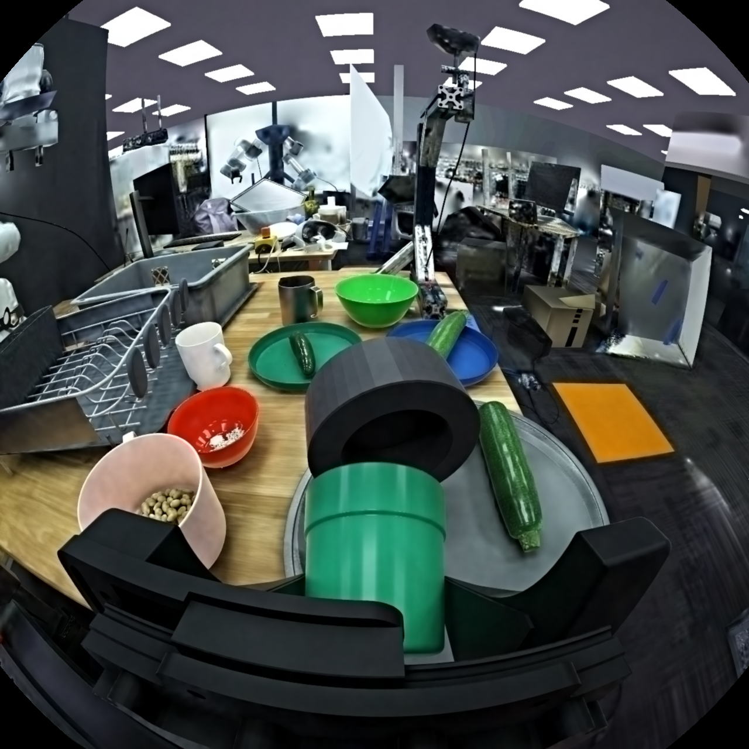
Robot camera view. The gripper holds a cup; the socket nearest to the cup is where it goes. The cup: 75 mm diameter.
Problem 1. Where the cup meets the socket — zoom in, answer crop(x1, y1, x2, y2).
crop(230, 340, 550, 660)
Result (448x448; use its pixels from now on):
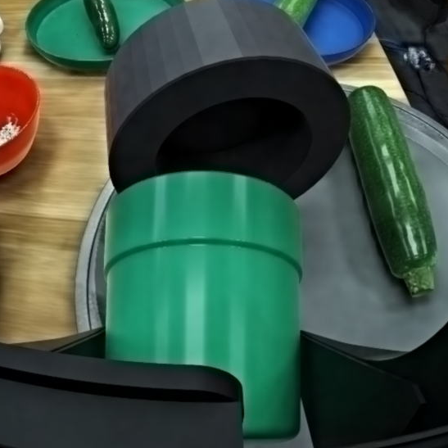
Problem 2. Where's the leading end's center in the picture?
[203, 227]
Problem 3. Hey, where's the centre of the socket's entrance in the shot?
[235, 158]
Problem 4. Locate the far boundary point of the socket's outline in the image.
[245, 201]
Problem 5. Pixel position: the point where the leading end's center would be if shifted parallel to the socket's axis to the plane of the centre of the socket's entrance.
[185, 153]
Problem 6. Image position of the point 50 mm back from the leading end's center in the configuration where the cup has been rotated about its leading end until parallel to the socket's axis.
[233, 346]
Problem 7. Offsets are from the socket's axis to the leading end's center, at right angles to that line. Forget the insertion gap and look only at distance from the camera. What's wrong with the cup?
Too close to the camera.
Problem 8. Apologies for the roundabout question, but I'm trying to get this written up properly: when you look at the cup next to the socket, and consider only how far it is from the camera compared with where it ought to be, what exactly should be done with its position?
Move it farther from the camera
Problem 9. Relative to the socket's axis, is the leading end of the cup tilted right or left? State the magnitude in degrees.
Right, 11.9°
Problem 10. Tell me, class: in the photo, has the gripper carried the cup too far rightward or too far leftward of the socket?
It has carried it too far leftward.
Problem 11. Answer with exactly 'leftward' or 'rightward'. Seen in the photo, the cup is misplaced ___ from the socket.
leftward
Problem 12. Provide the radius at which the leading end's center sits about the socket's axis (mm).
25.3 mm
